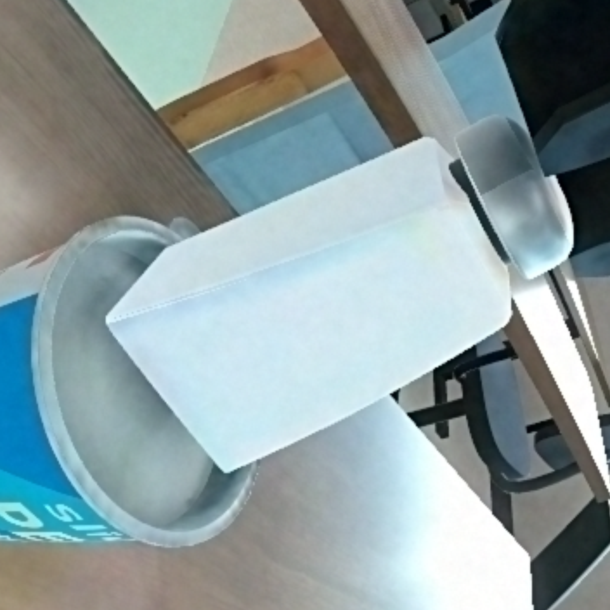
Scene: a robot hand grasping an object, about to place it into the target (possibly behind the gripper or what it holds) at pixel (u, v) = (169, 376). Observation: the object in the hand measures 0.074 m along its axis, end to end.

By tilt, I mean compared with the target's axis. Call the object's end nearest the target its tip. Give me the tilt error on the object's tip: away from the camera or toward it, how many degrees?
Toward the camera, 3°
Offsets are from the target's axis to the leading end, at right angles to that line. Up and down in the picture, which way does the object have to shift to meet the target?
Down
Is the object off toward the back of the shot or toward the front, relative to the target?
Toward the back
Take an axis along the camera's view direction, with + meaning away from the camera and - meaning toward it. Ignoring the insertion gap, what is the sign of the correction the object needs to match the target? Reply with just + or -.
-
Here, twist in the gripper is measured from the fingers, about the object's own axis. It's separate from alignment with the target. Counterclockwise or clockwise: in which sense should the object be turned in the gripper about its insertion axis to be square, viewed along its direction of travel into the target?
Counterclockwise
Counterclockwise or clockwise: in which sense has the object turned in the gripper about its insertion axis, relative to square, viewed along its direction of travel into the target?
Clockwise
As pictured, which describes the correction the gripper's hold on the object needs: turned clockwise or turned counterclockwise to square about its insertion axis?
It needs to be turned counterclockwise.
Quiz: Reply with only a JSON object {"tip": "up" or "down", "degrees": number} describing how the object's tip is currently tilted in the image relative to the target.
{"tip": "down", "degrees": 6}
